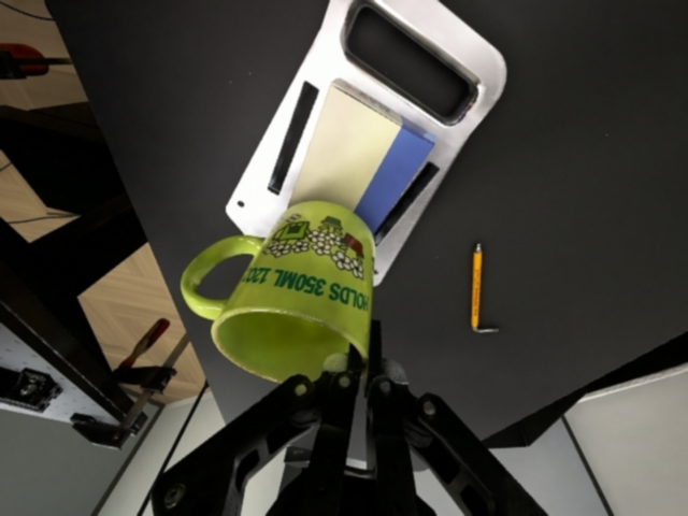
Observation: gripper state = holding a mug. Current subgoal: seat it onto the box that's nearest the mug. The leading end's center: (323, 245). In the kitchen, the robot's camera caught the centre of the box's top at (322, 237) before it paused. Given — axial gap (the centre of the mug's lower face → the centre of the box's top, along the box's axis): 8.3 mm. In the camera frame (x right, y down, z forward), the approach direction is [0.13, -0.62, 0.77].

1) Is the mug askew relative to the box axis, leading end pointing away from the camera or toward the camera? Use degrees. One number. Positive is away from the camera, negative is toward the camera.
-3

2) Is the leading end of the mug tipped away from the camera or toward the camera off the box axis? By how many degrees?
toward, 3 degrees

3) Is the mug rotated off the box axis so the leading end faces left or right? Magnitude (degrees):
left, 1 degree

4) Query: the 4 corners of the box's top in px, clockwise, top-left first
(331, 78), (438, 141), (318, 317), (256, 292)

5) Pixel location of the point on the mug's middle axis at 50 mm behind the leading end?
(309, 291)

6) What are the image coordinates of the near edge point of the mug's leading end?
(338, 203)

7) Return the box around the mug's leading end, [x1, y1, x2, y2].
[274, 200, 374, 279]

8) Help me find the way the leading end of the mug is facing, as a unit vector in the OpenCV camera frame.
[0.14, -0.67, 0.73]

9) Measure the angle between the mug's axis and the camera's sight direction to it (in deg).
41 degrees

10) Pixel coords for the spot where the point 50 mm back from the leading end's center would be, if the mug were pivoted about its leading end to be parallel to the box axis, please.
(309, 289)

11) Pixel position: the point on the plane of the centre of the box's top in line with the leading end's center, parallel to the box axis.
(325, 239)
